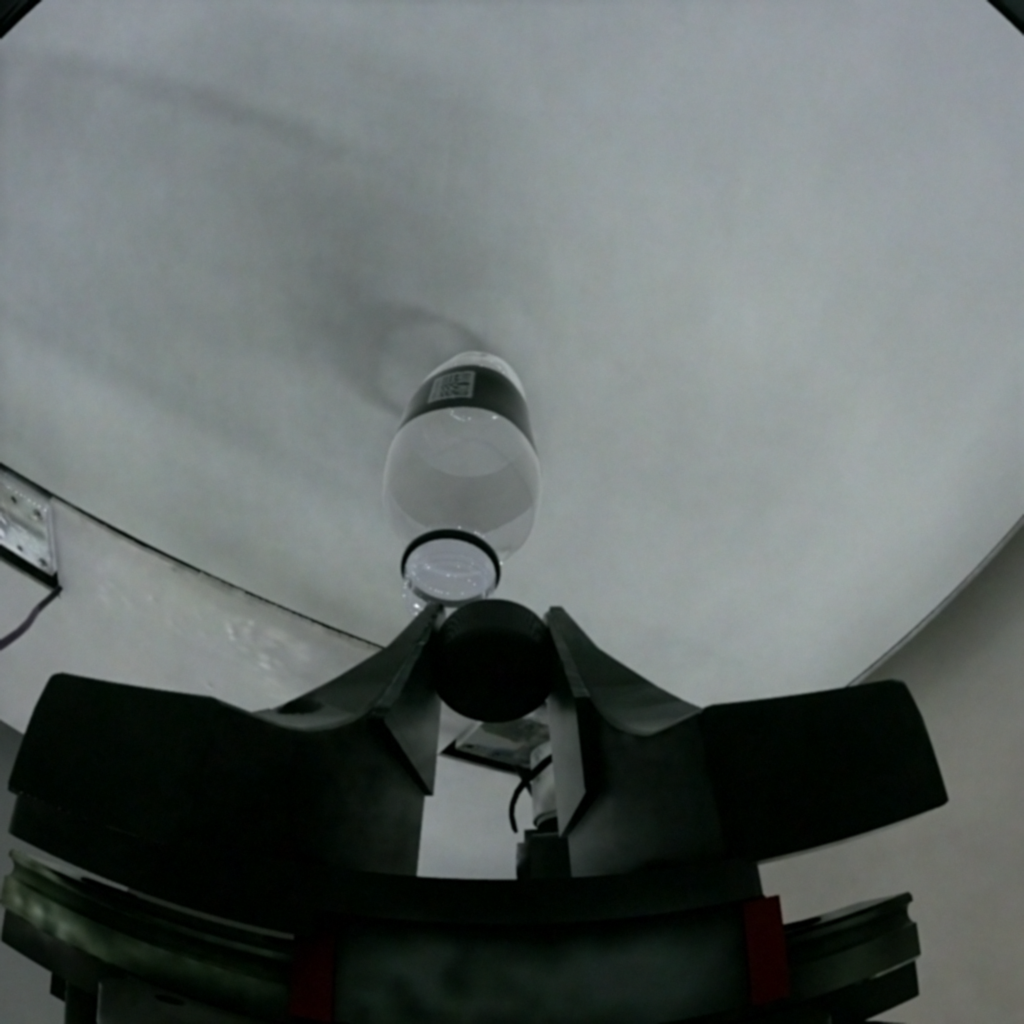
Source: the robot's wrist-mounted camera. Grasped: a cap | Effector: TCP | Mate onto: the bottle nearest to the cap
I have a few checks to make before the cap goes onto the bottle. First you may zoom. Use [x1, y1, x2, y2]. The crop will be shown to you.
[270, 460, 590, 780]
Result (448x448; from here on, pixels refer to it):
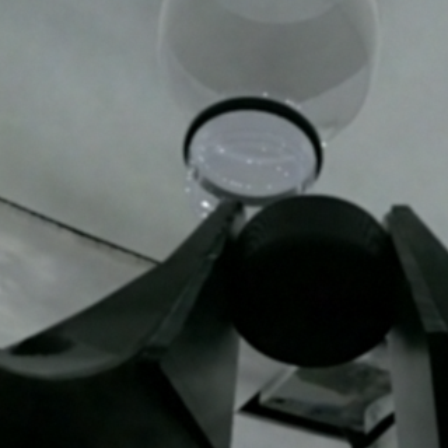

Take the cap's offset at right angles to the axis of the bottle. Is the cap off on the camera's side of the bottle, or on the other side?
the camera's side

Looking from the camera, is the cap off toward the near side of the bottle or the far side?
Near side

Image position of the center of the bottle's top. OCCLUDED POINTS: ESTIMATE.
[247, 204]

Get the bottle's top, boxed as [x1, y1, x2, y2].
[187, 159, 307, 243]

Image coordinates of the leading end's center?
[313, 262]

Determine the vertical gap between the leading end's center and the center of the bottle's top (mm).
16.6 mm

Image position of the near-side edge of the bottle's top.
[248, 159]

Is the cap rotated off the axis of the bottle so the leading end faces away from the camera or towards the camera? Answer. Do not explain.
away

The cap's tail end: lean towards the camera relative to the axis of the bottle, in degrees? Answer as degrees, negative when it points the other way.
15

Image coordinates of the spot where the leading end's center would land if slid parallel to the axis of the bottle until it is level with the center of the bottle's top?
[314, 199]
